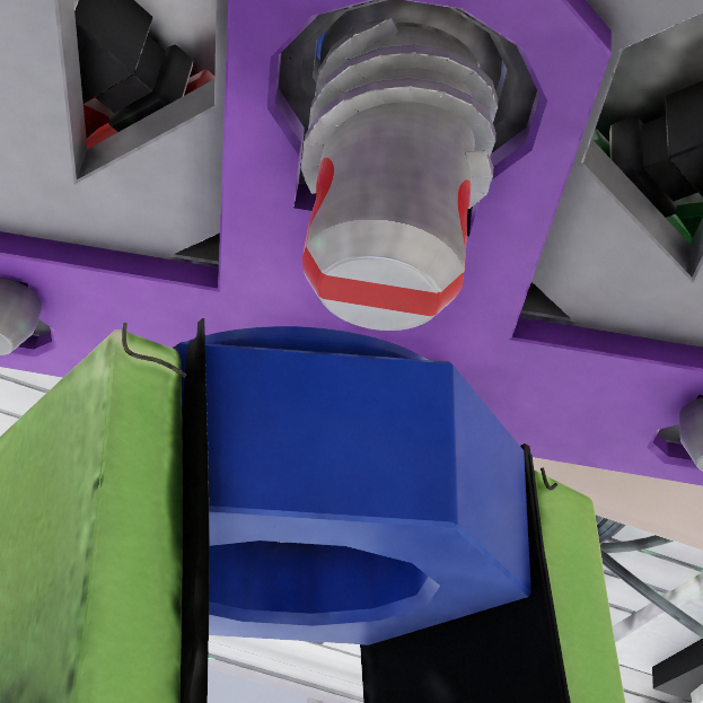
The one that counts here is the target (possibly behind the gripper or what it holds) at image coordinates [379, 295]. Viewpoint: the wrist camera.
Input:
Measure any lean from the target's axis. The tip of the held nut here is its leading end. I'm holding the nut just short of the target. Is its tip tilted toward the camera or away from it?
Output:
Toward the camera.
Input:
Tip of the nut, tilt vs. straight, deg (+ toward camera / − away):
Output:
8°
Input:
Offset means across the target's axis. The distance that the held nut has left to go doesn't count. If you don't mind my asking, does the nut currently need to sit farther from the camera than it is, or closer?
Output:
farther
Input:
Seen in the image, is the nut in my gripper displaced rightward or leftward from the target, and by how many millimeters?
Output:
Leftward, 6 mm
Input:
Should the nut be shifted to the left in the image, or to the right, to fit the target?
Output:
It should be shifted to the right.
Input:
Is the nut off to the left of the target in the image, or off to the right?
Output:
It's off to the left.
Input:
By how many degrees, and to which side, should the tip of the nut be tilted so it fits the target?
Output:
7° to the right
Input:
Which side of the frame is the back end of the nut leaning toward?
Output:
Right
